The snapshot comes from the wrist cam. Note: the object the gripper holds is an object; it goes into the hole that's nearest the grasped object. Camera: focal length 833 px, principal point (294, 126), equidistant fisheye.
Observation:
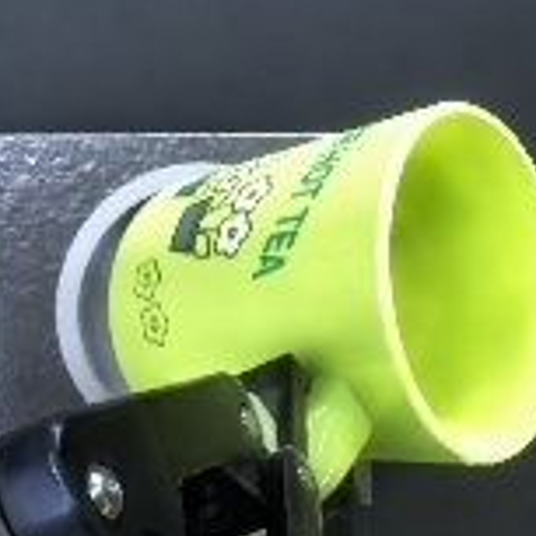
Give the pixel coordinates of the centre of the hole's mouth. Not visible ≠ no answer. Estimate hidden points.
(206, 311)

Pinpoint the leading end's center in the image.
(219, 311)

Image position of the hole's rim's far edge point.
(321, 338)

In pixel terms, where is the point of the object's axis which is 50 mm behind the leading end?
(344, 298)

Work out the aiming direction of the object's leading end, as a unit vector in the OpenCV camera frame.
[-0.73, 0.22, 0.65]

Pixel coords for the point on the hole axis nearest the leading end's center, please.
(222, 315)

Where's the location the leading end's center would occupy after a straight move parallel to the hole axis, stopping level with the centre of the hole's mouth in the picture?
(203, 308)

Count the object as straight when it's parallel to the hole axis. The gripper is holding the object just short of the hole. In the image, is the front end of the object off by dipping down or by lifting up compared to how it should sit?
down

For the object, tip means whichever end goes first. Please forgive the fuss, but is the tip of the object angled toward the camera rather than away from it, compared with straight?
Yes

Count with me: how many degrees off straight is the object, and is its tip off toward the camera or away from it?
23 degrees, toward the camera.
